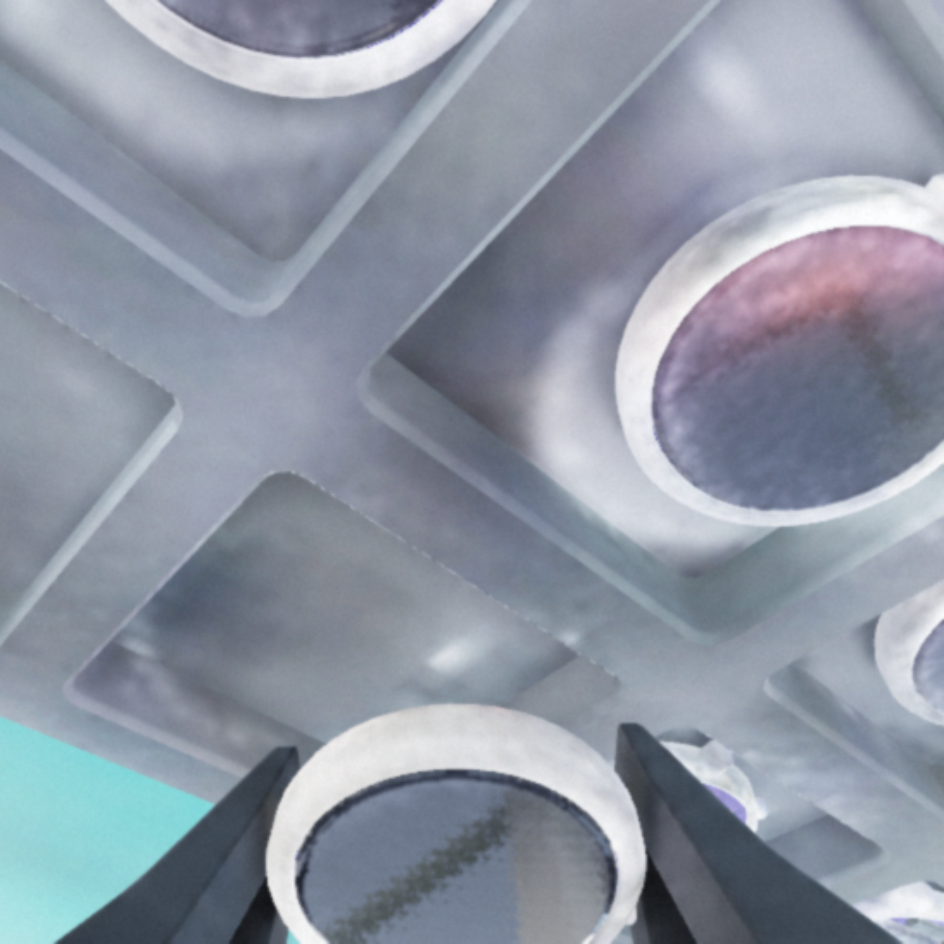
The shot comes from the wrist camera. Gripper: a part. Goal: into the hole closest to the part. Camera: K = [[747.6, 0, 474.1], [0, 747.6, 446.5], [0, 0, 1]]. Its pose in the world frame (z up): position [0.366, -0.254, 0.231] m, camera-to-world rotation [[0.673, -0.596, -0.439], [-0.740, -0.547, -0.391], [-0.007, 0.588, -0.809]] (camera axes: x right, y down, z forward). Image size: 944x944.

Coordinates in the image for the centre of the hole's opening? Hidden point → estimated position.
(345,693)
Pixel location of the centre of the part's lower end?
(457,830)
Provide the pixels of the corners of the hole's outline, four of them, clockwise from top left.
(277,461), (638,692), (387,839), (55,695)
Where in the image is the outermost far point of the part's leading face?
(439,942)
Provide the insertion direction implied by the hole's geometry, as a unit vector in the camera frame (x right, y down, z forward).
[0.01, -0.59, 0.81]
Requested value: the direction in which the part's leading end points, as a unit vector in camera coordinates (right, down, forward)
[-0.01, -0.40, 0.91]
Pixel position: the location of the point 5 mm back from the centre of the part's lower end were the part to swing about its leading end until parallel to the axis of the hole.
(456,871)
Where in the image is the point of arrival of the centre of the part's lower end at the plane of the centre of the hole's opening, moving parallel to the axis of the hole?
(461,684)
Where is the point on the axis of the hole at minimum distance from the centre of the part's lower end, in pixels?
(320,839)
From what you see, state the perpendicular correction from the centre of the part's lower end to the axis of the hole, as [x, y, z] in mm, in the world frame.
[-13.9, 11.5, 0.0]
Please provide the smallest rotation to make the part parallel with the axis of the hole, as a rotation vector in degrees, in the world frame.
[7, -10, 0]
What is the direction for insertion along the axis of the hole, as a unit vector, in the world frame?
[0.00, 0.00, -1.00]
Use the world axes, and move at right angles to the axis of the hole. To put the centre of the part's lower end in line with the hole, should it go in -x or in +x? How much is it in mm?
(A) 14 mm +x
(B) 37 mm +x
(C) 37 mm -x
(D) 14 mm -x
D
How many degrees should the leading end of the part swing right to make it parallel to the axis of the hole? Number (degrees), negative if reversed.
0
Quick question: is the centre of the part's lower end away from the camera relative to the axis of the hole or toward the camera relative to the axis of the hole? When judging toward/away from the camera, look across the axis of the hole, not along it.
Toward
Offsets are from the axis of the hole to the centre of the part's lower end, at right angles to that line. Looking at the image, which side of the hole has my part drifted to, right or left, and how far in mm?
Right, 17 mm
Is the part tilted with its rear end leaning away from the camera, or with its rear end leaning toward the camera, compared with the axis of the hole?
Toward
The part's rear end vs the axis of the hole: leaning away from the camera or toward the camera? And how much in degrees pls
Toward, 12 deg
